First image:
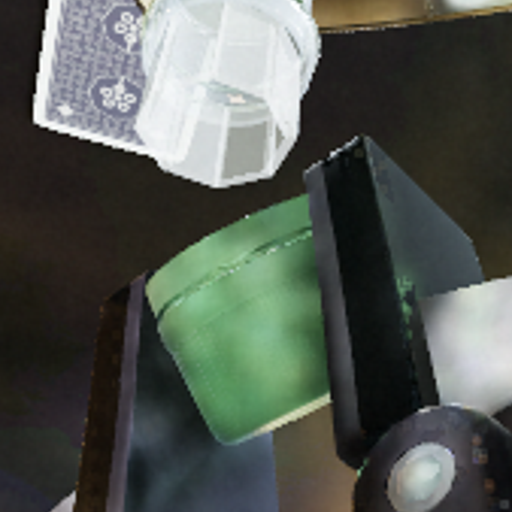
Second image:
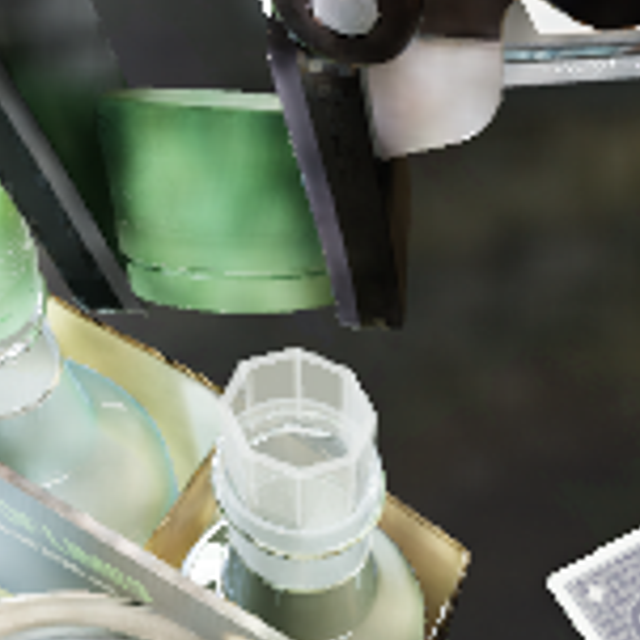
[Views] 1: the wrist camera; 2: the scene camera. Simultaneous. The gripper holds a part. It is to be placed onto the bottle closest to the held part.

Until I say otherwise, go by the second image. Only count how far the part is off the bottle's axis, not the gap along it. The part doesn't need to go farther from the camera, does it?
No, it doesn't.

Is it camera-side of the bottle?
No.

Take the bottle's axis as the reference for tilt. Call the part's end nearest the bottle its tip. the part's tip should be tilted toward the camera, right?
no

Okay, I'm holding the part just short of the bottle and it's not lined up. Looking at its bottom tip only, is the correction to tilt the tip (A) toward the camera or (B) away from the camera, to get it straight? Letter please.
B

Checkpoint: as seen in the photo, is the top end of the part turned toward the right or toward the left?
left

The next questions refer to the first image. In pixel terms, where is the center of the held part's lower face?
[250, 246]

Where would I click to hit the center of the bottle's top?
[214, 132]

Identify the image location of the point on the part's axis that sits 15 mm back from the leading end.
[313, 368]

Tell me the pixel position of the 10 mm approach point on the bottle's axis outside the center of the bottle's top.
[205, 191]

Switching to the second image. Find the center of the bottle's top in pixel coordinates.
[298, 412]

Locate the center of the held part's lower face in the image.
[245, 287]

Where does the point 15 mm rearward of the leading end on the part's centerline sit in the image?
[224, 138]

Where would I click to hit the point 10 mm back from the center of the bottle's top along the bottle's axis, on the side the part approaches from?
[297, 365]

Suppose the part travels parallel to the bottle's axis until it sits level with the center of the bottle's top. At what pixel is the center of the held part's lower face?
[254, 390]

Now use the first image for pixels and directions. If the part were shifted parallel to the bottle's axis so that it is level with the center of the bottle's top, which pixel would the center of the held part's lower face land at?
[262, 124]
